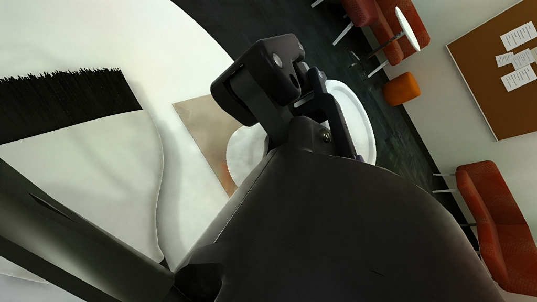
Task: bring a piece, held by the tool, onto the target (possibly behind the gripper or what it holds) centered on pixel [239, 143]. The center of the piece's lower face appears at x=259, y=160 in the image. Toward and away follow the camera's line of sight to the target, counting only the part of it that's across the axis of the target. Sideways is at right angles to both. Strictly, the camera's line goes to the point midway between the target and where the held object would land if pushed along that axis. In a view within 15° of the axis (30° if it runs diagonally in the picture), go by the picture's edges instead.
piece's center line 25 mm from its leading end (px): x=272, y=155
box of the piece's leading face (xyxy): [225, 125, 285, 198]
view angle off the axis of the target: 37°
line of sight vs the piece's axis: 39°
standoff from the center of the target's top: 43.8 mm
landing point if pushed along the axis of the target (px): x=241, y=169
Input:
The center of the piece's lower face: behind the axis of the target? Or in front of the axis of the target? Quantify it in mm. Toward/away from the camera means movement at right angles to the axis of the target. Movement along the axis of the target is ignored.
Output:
in front, 19.1 mm
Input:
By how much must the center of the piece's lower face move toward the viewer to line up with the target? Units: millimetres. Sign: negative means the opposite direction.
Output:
-19.1
